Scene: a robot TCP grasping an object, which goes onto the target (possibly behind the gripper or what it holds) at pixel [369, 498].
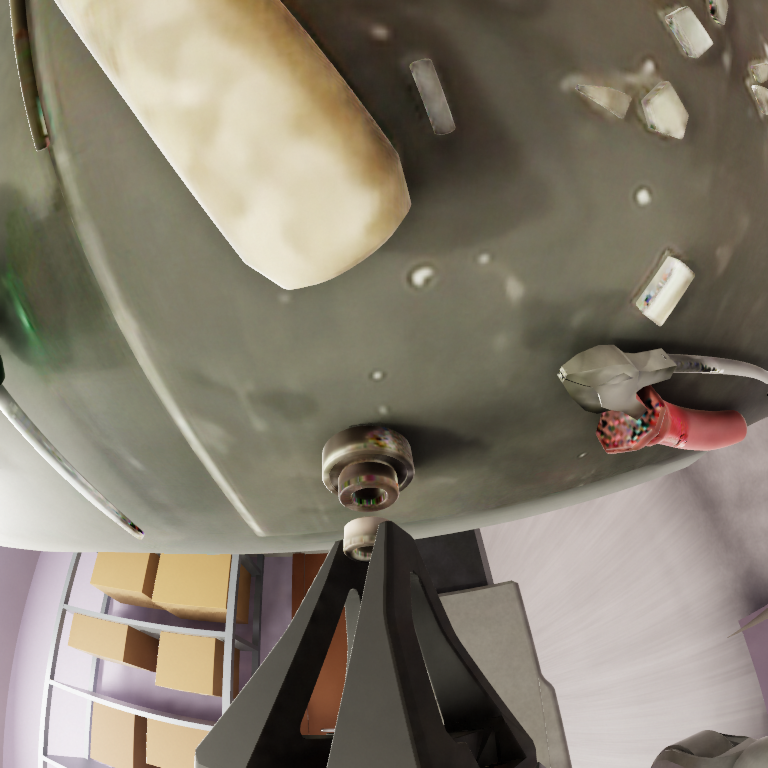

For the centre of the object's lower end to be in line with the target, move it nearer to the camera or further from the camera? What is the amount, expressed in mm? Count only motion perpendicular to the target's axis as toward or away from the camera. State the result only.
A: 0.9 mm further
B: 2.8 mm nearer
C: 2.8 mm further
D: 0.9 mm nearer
B
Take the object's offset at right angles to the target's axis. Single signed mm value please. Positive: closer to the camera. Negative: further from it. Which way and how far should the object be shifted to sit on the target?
2.8
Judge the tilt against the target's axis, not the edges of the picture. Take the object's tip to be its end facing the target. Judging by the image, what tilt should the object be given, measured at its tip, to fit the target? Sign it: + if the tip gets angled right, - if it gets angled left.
-4°
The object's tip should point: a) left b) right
a
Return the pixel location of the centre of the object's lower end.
[370, 527]
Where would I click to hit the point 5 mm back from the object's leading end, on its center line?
[371, 542]
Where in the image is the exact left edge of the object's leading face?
[344, 528]
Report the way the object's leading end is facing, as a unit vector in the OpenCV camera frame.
[-0.03, -0.65, 0.76]
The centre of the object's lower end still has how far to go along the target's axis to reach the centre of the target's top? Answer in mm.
8.8 mm
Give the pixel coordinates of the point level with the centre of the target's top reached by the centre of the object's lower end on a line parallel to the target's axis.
[368, 503]
